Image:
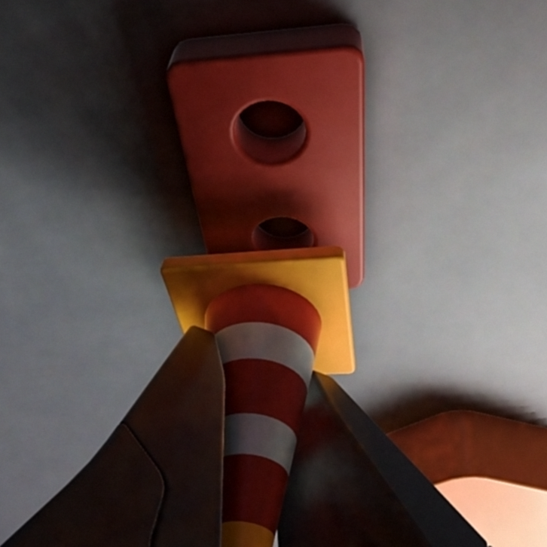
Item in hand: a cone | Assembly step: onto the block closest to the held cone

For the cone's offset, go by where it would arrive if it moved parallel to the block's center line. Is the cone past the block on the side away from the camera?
Yes
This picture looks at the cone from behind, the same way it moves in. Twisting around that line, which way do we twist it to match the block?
Clockwise.
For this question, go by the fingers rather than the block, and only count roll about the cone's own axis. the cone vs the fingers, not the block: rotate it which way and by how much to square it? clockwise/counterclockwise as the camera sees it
clockwise, 35°
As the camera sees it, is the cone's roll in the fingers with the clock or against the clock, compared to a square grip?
against the clock
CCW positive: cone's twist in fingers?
+35°
